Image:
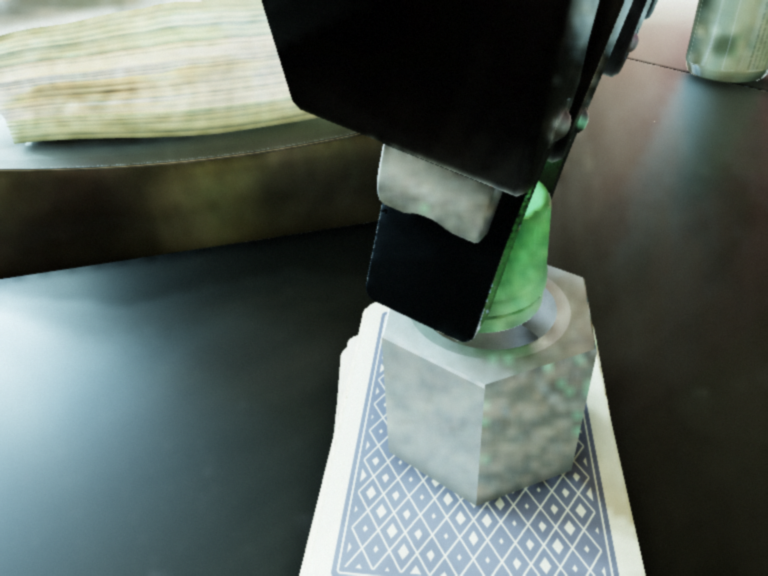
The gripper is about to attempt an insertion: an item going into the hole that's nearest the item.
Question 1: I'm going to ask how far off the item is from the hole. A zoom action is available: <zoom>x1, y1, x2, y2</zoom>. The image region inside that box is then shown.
<zoom>340, 180, 630, 470</zoom>
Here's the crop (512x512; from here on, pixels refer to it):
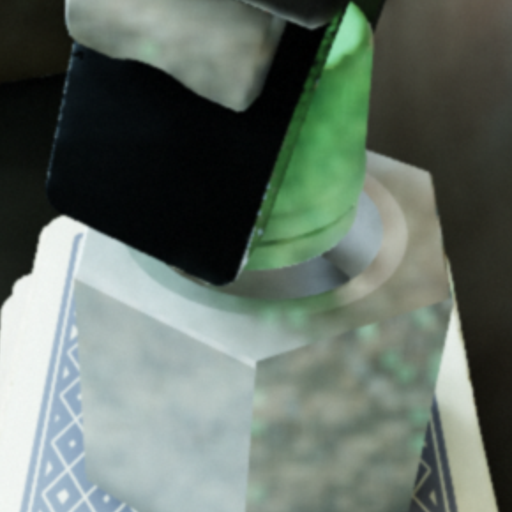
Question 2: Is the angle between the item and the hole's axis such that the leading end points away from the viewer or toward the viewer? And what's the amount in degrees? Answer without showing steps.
1° toward
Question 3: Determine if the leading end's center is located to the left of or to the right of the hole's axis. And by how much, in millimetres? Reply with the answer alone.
2.1 mm left
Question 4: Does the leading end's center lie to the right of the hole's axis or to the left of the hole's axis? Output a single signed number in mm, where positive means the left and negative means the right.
2.1
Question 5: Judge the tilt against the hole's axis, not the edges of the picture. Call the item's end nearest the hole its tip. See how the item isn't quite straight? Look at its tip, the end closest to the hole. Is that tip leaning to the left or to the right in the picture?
Right
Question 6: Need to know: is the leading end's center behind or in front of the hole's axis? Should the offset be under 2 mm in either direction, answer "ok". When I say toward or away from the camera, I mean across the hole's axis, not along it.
ok
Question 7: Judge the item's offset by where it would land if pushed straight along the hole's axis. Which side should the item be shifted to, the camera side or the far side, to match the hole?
The camera side, 1.5 mm.
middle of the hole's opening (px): x=261, y=219
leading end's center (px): x=244, y=201
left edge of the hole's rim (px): x=143, y=211
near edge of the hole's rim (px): x=257, y=299
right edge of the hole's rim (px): x=383, y=227
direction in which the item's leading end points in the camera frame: [0.07, 0.81, 0.58]
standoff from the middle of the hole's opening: 1.3 mm
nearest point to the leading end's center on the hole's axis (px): x=262, y=210
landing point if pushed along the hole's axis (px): x=243, y=210
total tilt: 2°
